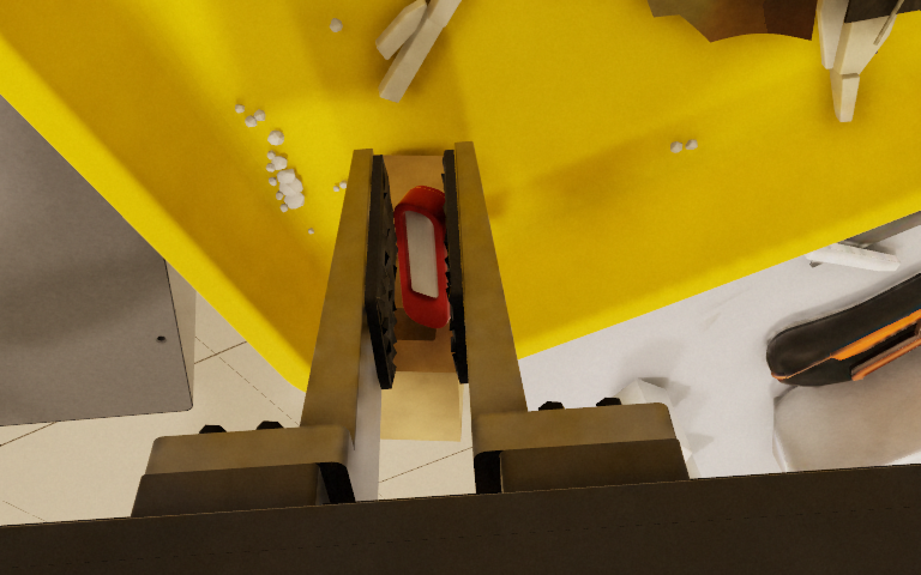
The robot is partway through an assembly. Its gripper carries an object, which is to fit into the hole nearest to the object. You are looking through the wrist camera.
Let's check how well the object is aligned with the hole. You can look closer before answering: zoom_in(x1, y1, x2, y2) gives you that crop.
zoom_in(340, 190, 530, 380)
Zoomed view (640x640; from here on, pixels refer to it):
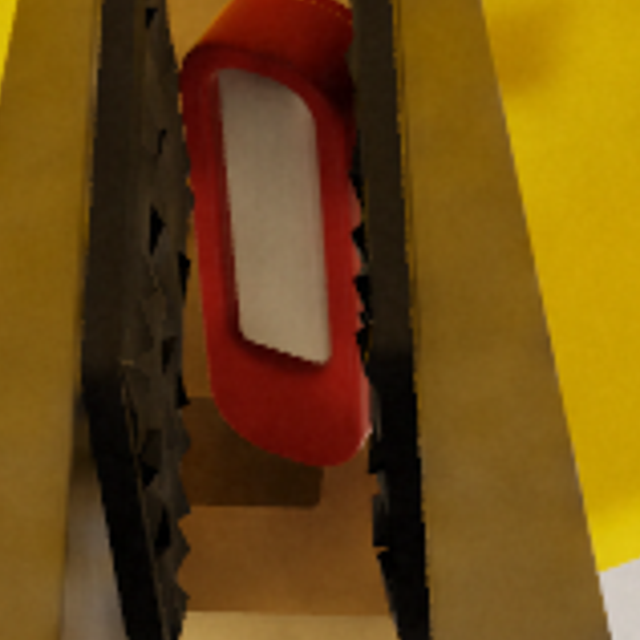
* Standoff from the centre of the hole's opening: 2.4 mm
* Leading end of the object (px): (308, 427)
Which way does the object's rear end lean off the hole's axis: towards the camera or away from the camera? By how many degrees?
Away, 3 degrees
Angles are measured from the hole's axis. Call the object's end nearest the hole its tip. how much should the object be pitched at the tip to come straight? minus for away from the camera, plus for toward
-3°
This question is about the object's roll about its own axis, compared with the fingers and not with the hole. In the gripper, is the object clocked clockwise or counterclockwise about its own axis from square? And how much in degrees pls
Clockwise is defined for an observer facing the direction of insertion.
Clockwise, 27 degrees
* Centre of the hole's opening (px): (223, 451)
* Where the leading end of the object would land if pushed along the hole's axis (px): (310, 448)
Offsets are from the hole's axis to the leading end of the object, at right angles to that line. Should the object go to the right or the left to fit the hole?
It should go to the left.
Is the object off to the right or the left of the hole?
It's off to the right.
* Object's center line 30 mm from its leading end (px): (286, 119)
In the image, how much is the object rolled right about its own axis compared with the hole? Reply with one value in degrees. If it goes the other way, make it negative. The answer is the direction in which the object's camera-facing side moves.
-22
